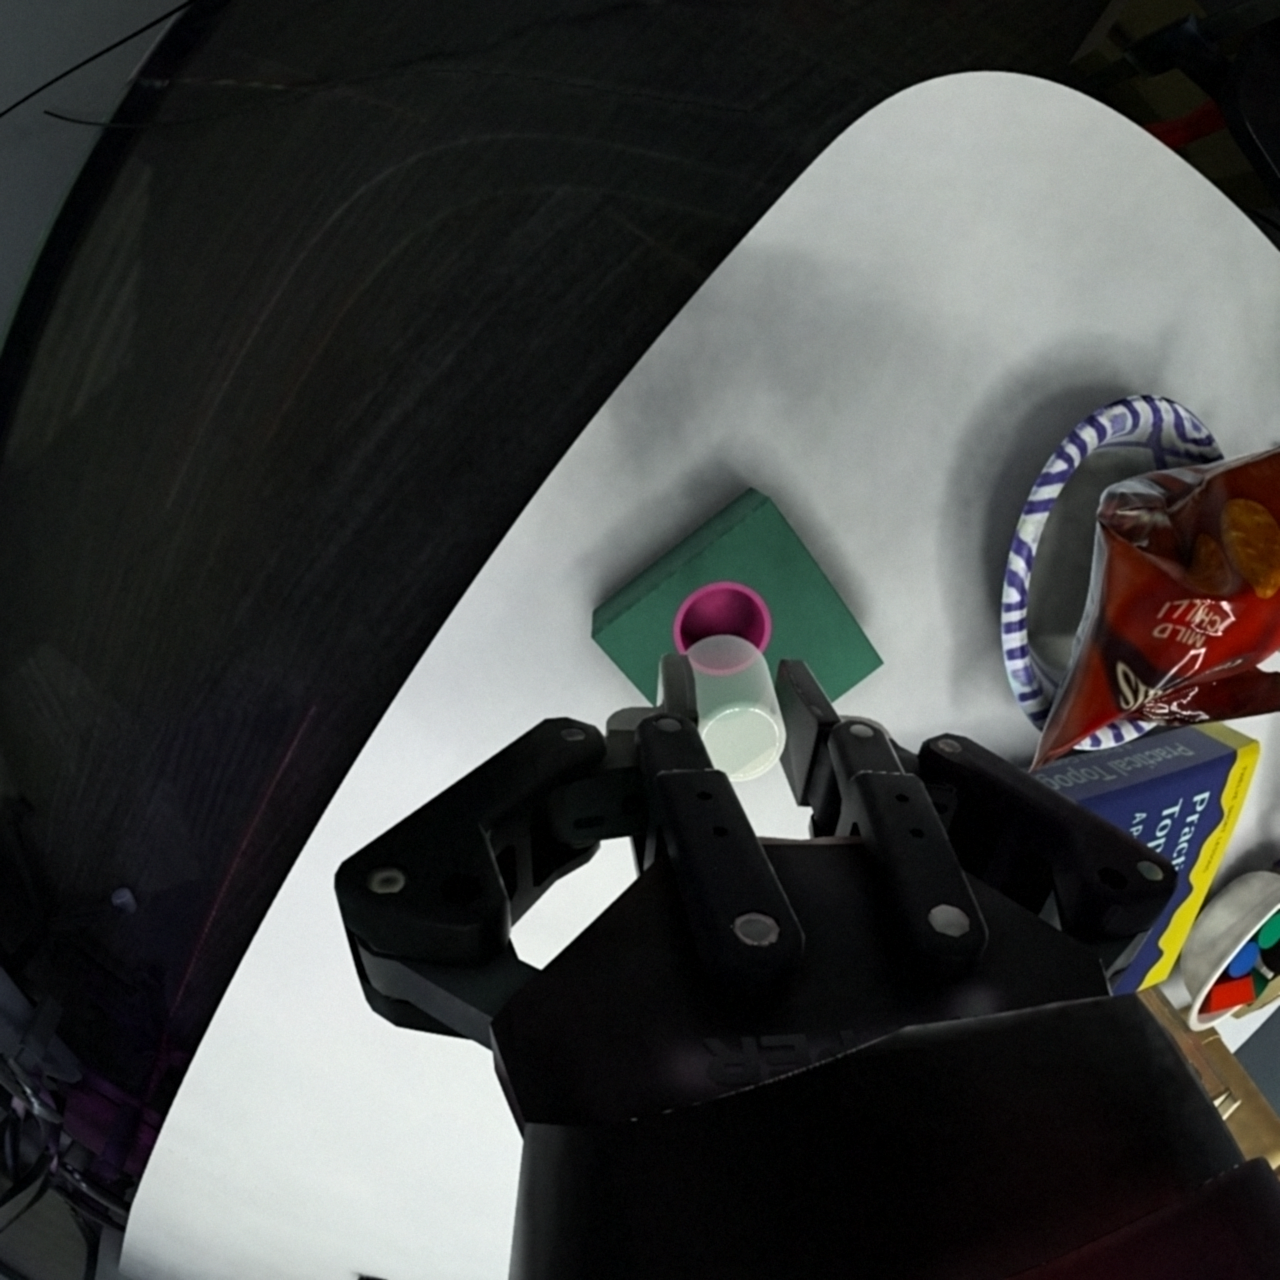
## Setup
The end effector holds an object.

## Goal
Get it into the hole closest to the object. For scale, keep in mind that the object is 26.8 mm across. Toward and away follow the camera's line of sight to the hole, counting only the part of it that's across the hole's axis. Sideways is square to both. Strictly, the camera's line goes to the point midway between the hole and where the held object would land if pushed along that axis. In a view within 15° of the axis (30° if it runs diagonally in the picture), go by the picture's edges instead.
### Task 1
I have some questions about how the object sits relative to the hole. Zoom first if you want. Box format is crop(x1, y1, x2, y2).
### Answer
crop(580, 570, 800, 790)
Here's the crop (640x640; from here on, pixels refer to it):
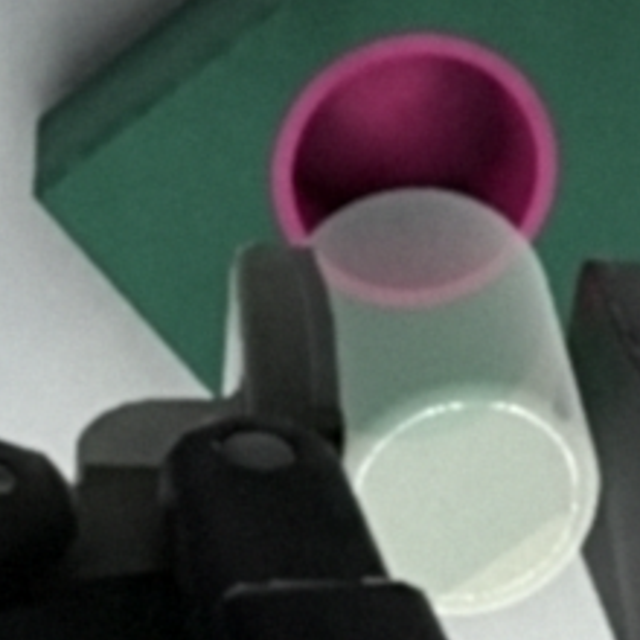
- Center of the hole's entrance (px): (416, 174)
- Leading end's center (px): (411, 318)
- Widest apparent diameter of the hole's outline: 251 px
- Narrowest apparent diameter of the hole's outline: 232 px
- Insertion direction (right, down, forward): [-0.05, -0.35, 0.94]
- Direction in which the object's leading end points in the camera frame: [-0.01, -0.37, 0.93]
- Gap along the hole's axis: 3.60 cm
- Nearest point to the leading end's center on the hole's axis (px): (478, 298)
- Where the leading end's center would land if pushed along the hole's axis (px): (358, 190)

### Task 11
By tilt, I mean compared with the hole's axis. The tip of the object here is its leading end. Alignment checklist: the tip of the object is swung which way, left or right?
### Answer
right

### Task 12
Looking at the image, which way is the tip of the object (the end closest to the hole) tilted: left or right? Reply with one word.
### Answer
right
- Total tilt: 3°
